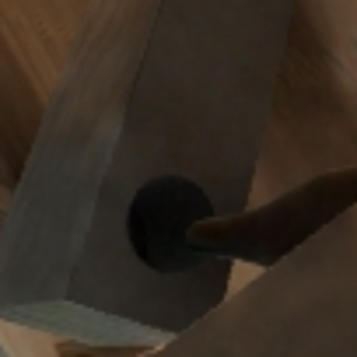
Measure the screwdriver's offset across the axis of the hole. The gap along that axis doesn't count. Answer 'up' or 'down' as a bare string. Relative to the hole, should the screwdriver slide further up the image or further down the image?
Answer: up
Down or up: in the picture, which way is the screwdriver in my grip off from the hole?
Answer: down
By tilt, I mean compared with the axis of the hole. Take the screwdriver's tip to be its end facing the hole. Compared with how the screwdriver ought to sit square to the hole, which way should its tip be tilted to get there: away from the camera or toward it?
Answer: Away from the camera
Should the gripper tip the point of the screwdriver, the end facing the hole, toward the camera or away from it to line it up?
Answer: Away from it
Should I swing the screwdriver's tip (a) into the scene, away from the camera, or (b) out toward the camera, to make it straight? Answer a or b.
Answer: a
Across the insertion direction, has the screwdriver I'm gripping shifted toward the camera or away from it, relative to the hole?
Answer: It has shifted away from the camera.
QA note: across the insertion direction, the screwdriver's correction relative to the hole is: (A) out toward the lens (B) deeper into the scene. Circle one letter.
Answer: A
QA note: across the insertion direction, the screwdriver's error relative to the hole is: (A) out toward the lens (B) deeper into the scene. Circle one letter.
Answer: B
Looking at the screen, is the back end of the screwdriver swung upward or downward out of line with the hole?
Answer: downward
